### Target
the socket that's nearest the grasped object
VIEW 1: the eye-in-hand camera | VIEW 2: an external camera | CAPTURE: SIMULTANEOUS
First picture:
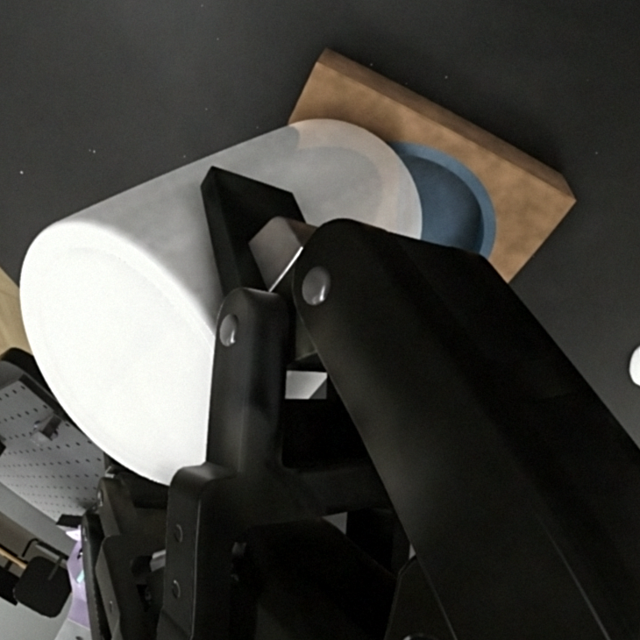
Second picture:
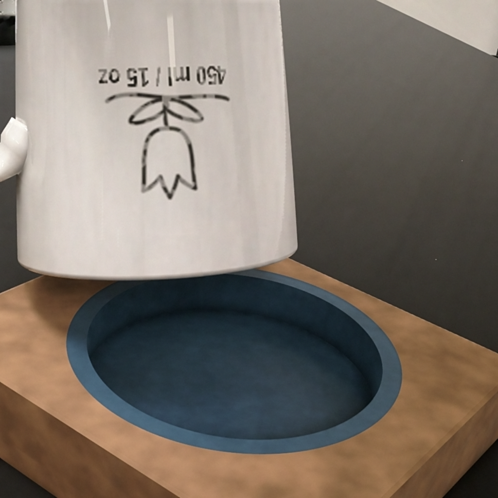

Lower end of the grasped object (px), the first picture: (325, 216)
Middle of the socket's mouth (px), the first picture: (393, 236)
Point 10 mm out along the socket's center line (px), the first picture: (392, 249)
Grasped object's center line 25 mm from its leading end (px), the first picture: (302, 234)
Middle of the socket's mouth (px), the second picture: (236, 346)
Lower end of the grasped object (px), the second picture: (159, 254)
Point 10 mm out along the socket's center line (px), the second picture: (240, 317)
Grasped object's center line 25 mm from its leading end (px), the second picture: (155, 172)
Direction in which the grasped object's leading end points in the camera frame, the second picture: [0.03, 0.98, 0.17]
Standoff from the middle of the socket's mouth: 14.8 mm
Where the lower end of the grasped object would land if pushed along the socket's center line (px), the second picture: (155, 295)
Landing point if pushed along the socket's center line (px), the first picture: (330, 198)

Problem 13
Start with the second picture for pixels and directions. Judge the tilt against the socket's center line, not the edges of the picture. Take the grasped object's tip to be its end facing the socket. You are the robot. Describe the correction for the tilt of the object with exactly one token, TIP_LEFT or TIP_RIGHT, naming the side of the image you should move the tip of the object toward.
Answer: TIP_LEFT

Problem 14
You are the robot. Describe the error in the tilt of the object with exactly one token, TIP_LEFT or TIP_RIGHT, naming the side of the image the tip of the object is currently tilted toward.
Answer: TIP_RIGHT

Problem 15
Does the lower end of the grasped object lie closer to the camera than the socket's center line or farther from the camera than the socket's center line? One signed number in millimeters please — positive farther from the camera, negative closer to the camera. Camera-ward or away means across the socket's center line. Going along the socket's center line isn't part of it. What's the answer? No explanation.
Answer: 23.8

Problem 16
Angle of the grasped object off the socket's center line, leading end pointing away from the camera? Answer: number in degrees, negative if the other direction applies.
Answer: -17

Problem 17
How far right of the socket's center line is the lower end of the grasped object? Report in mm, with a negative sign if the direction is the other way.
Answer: -26.0

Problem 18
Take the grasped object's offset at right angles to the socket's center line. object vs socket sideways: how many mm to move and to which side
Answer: 26.0 mm, right

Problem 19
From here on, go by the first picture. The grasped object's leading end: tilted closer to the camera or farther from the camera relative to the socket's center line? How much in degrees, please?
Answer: 14 degrees farther

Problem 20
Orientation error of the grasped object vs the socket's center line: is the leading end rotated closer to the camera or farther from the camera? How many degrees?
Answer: 14 degrees farther

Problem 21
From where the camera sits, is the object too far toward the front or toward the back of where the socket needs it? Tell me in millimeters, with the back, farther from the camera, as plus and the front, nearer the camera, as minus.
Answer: -15.2 mm

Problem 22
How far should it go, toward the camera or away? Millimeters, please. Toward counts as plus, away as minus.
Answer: -15.2 mm
